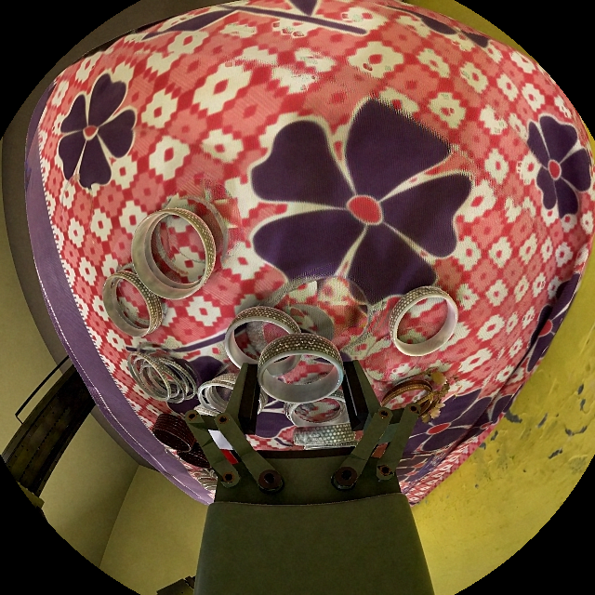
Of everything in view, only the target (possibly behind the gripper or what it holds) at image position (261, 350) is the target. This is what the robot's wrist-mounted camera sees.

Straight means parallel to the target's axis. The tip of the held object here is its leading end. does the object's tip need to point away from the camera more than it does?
yes
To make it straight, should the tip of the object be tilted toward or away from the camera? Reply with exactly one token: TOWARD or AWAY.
AWAY
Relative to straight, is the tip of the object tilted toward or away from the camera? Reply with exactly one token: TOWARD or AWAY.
TOWARD
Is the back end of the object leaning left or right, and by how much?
Right, 5°
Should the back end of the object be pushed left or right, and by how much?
Left, 5°
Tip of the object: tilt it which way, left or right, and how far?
5° to the right
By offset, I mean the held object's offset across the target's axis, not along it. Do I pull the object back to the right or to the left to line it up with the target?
left
